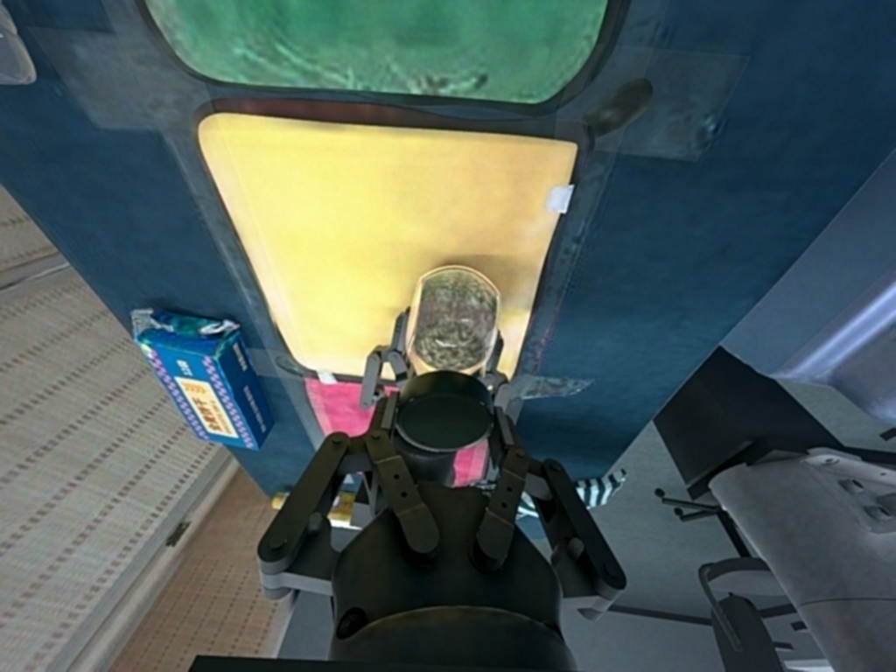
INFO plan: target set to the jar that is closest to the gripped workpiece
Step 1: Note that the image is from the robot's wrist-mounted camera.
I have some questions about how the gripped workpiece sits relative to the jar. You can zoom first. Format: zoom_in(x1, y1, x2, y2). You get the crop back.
zoom_in(380, 320, 510, 450)
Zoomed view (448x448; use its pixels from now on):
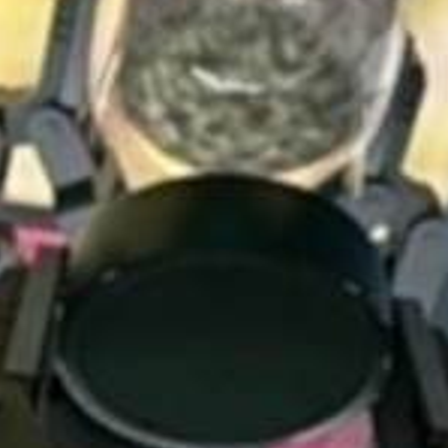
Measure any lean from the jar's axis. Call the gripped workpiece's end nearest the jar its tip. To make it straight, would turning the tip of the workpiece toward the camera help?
Yes
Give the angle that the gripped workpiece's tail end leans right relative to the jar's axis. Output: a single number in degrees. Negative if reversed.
5
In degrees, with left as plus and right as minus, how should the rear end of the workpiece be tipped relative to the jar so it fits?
+5°
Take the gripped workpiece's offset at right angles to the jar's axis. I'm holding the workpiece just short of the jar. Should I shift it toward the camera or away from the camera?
I should shift it toward the camera.
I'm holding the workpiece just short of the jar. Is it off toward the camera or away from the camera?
It's off away from the camera.
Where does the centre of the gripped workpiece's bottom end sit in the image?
(225, 286)
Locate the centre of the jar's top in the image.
(231, 130)
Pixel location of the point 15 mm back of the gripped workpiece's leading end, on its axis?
(223, 348)
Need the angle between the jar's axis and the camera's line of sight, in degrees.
44°
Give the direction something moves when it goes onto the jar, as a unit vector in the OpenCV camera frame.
[0.11, -0.63, 0.77]
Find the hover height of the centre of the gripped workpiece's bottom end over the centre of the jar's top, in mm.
35.1 mm
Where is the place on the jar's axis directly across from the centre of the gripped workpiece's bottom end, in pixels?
(211, 254)
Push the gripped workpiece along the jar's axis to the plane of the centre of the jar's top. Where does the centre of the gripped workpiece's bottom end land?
(242, 161)
